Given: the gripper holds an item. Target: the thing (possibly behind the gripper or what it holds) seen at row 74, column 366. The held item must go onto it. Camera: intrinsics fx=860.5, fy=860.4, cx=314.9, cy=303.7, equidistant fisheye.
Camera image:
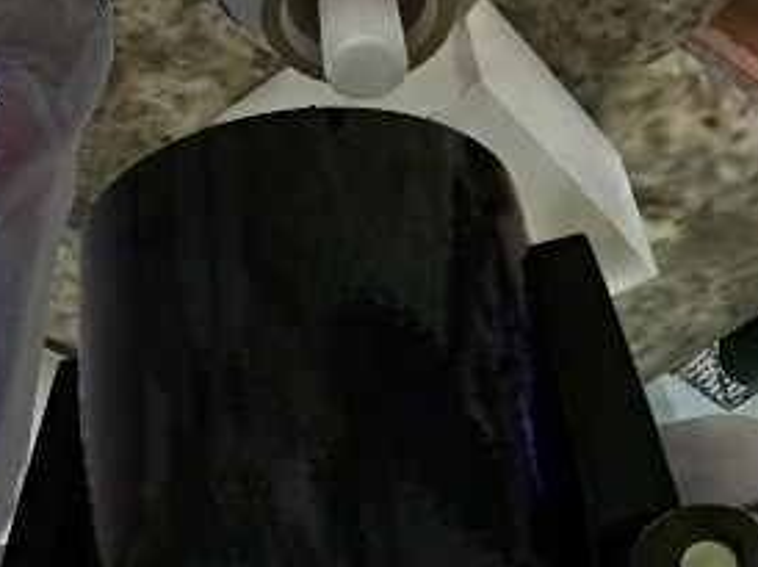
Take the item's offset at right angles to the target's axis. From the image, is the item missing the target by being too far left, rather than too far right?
Yes
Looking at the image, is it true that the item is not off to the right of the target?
Yes
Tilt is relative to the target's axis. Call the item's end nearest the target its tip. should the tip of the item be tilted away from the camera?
yes
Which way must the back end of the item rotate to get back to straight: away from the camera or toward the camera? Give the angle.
Toward the camera, 6°
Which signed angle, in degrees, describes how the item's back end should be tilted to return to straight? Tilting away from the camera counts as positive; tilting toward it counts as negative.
-6°
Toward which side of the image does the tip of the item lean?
Left
